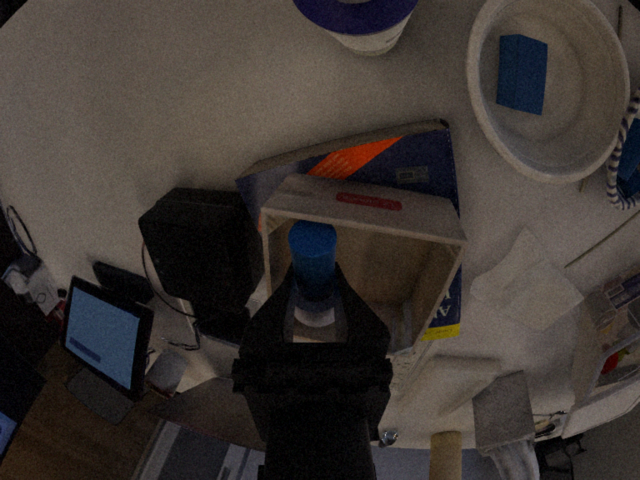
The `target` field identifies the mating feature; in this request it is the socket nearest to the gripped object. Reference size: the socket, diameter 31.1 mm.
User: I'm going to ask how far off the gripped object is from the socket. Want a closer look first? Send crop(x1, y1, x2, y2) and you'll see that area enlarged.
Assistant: crop(240, 200, 370, 330)
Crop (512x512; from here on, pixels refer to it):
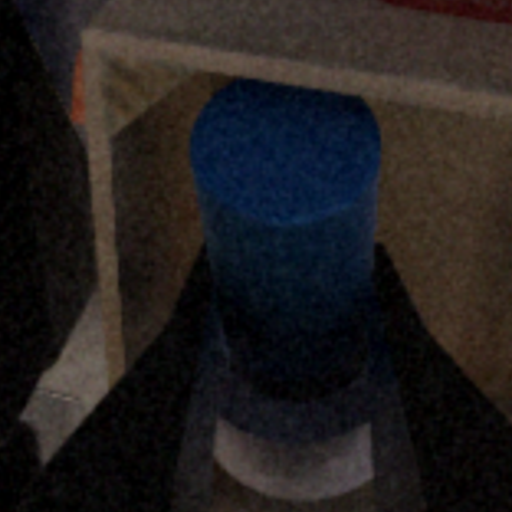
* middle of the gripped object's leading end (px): [295, 314]
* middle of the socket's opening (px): [298, 331]
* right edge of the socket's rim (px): [375, 324]
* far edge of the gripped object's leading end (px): [290, 249]
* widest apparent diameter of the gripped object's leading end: 148 px
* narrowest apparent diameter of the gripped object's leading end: 132 px
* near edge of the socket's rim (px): [304, 401]
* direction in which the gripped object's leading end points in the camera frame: [0.01, 0.56, 0.83]
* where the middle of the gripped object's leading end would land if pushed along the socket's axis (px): [296, 324]
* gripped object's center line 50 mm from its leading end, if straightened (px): [283, 169]
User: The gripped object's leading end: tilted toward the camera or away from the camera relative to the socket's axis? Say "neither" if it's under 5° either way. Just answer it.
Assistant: neither
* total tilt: 1.6°
